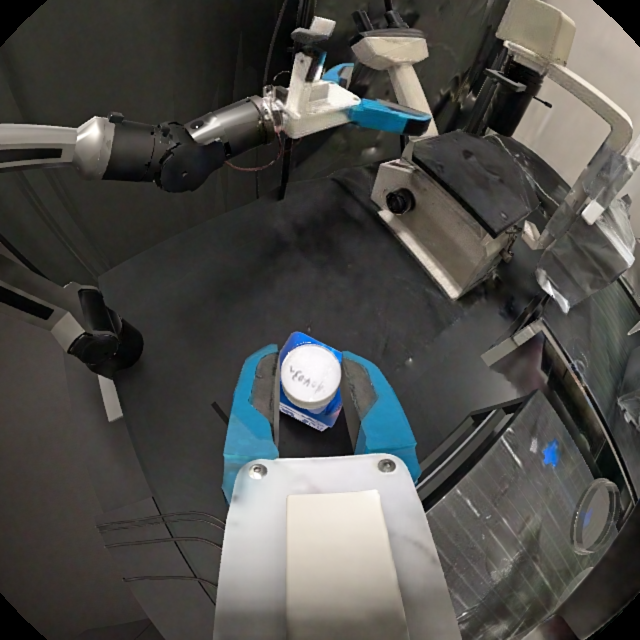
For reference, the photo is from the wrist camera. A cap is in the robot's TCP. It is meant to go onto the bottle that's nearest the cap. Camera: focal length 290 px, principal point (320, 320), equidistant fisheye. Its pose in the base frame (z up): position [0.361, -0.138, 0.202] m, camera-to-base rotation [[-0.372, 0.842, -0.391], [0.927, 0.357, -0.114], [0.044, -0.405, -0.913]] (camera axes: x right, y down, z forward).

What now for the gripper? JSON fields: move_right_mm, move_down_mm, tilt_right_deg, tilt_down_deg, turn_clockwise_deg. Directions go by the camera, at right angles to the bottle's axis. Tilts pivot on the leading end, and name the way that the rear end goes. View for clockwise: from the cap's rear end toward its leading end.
{"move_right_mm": -2.0, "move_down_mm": -15.5, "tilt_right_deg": 0, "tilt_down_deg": 1, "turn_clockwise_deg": 0}
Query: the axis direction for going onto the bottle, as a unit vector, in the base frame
[0.00, 0.00, -1.00]
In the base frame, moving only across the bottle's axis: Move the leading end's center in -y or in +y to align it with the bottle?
-y
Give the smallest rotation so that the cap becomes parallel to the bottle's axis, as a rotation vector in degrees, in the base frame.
[-1, 1, 0]
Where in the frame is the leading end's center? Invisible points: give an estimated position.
(310, 380)
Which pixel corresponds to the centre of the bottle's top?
(307, 362)
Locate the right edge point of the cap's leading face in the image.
(339, 381)
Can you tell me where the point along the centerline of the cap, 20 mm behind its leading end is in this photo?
(310, 373)
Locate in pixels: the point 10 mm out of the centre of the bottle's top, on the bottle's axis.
(308, 358)
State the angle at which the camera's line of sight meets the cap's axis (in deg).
13°
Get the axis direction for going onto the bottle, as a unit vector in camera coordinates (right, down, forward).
[-0.04, 0.40, 0.91]
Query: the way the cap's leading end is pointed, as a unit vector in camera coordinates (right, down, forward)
[-0.04, 0.42, 0.90]
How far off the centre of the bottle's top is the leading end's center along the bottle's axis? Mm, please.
Can't tell exactly from this far: probably 3 to 26 mm. A closer look would settle it.
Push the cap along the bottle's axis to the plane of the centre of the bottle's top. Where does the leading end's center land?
(310, 382)
